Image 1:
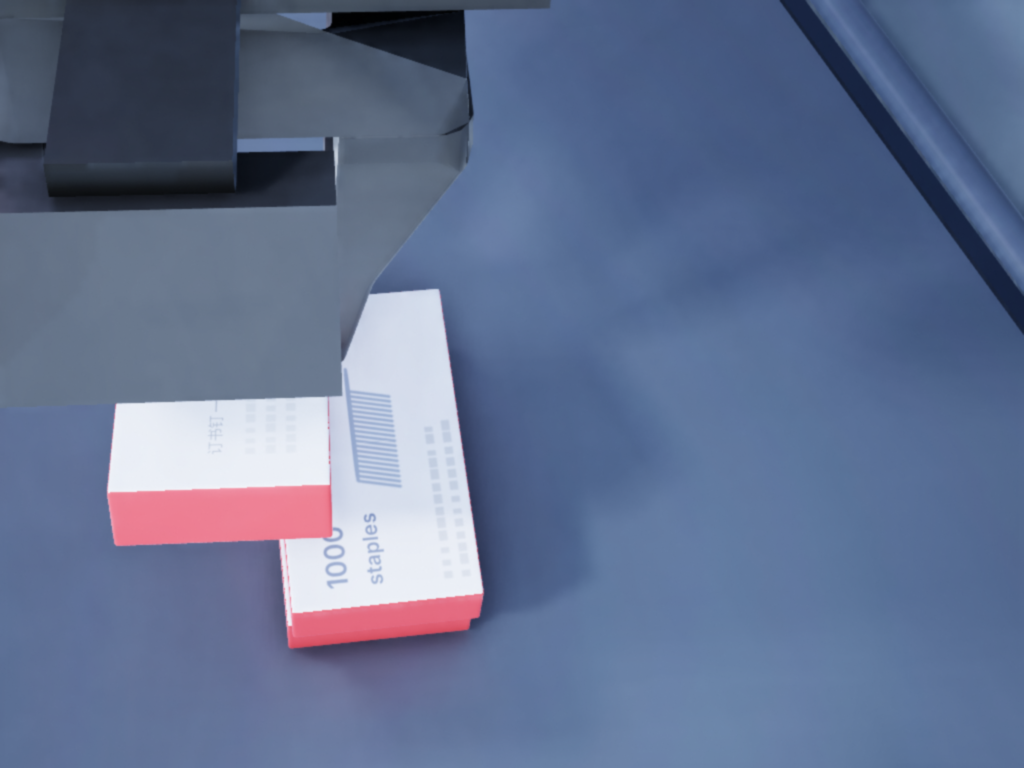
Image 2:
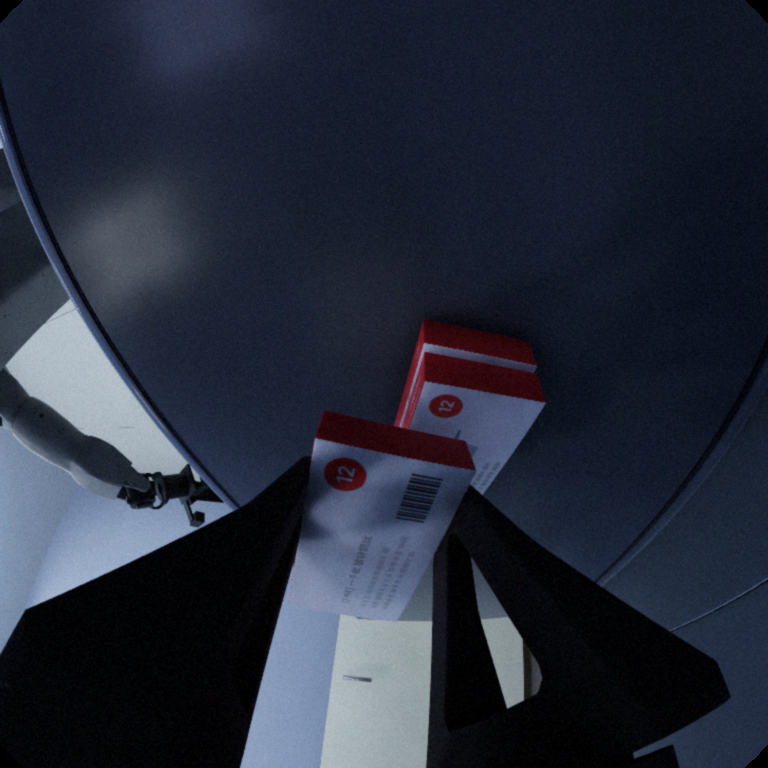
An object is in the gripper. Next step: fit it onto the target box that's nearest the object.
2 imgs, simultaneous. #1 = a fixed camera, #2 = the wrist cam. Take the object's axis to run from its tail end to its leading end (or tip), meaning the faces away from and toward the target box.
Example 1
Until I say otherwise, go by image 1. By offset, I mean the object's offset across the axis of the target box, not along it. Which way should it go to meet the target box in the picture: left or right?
Right
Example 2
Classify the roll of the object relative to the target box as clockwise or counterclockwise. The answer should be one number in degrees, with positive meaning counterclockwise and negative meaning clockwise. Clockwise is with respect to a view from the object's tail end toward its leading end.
-4
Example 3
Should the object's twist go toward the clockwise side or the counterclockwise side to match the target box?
counterclockwise
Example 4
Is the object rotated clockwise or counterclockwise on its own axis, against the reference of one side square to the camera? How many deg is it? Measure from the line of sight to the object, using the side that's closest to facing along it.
Clockwise, 4 degrees
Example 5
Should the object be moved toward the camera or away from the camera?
away from the camera
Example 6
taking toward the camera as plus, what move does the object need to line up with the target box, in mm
-4 mm
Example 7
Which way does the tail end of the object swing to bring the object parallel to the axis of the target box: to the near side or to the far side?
Near side
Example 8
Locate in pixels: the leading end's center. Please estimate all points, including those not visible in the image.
(228, 407)
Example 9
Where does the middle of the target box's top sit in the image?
(369, 442)
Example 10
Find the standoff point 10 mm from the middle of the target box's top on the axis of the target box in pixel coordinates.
(370, 419)
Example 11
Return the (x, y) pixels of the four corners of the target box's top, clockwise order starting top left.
(260, 299), (441, 285), (486, 595), (290, 616)
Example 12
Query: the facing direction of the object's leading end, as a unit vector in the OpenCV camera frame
[-0.04, 0.75, 0.66]
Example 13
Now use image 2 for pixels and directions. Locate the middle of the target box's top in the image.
(452, 463)
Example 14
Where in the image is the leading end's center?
(366, 522)
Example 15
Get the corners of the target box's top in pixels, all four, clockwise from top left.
(423, 380), (548, 403), (469, 512), (382, 502)
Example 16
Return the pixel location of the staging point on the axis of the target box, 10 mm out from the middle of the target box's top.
(454, 489)
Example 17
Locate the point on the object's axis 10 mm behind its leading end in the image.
(365, 547)
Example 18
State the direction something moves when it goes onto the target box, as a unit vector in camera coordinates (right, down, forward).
[0.08, -0.69, 0.72]
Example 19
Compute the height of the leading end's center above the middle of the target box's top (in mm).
24 mm
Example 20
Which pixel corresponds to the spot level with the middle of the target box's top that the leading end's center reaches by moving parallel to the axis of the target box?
(374, 455)
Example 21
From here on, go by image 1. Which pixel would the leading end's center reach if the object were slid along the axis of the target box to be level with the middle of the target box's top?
(235, 464)
